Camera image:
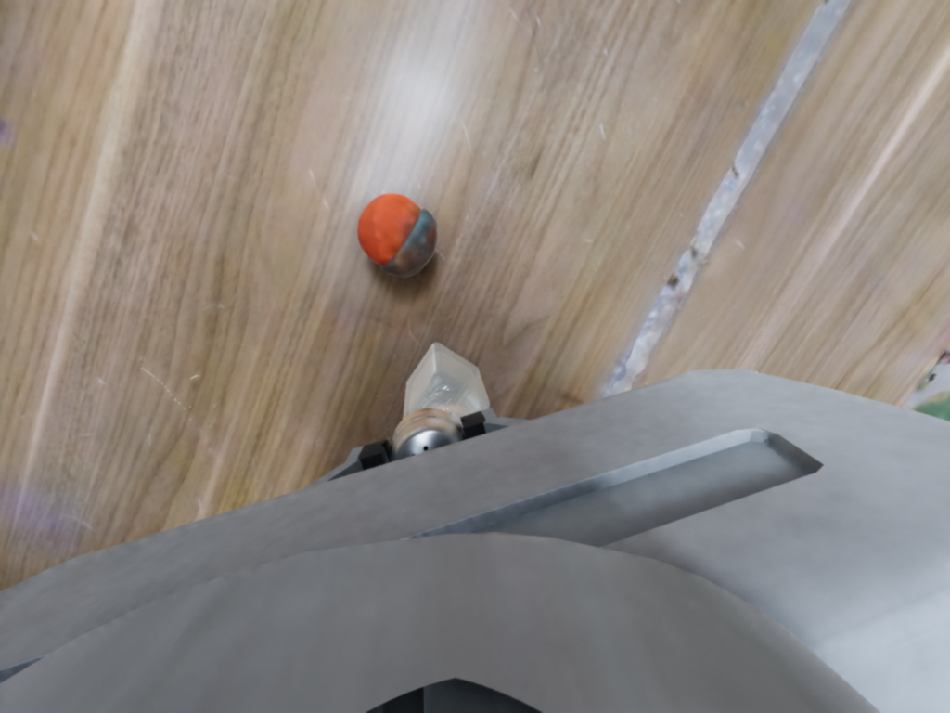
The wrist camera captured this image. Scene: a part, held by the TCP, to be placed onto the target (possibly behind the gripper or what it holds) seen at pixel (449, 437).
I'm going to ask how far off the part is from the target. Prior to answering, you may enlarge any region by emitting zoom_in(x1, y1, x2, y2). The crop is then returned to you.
zoom_in(340, 350, 530, 540)
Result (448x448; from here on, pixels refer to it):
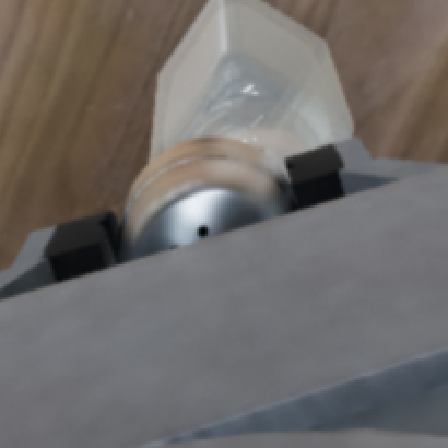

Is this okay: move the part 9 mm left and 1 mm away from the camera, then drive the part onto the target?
Not yet. That move goes the wrong way. Swing the part's back end 7° away from the camera, pivoting on its leading end. Shift the part 9 mm right and 1 mm away from the camera. Then push it straight on.
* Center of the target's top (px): (259, 206)
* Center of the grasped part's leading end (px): (211, 220)
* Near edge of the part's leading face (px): (207, 136)
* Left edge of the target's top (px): (181, 212)
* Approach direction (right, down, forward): [-0.13, -0.25, 0.96]
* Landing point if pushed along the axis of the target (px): (212, 207)
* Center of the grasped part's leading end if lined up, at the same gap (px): (261, 219)
